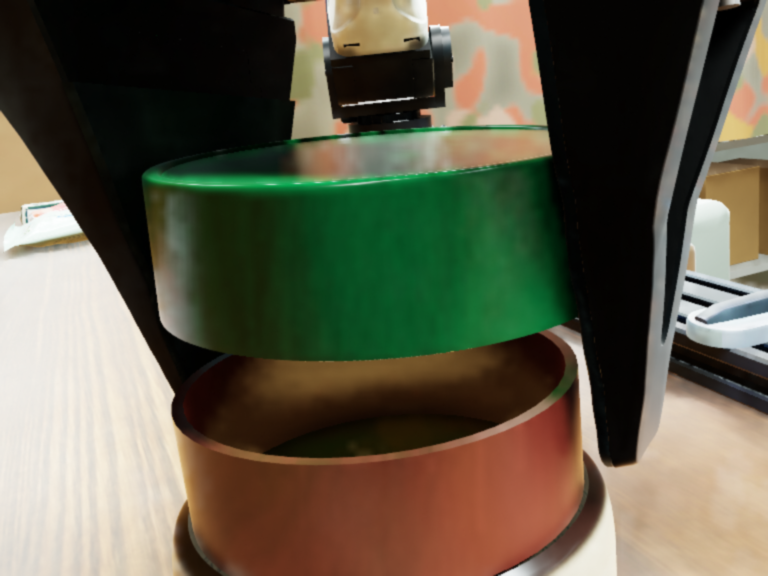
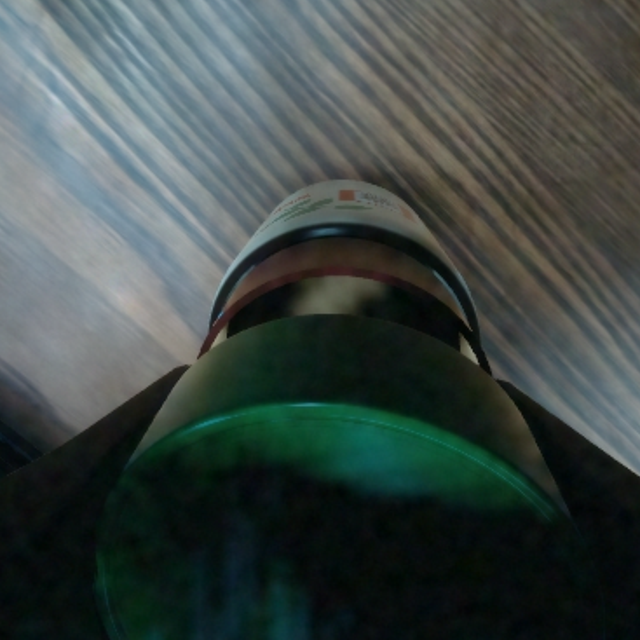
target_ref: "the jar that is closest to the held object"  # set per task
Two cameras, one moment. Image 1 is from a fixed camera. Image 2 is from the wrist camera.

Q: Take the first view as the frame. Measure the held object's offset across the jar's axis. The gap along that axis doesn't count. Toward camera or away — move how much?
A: 6.7 mm toward the camera.
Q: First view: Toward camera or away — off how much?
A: 6.7 mm away from the camera.
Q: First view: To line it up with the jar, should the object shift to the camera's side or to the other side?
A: the camera's side
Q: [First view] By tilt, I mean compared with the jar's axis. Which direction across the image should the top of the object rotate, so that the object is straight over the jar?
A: Left
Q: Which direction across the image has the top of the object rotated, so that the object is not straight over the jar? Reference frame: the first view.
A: Right
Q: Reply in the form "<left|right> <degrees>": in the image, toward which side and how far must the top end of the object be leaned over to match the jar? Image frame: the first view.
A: left 2
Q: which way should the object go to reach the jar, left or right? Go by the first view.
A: left
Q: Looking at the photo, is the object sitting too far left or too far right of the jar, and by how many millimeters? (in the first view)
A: Too far right, 3.3 mm
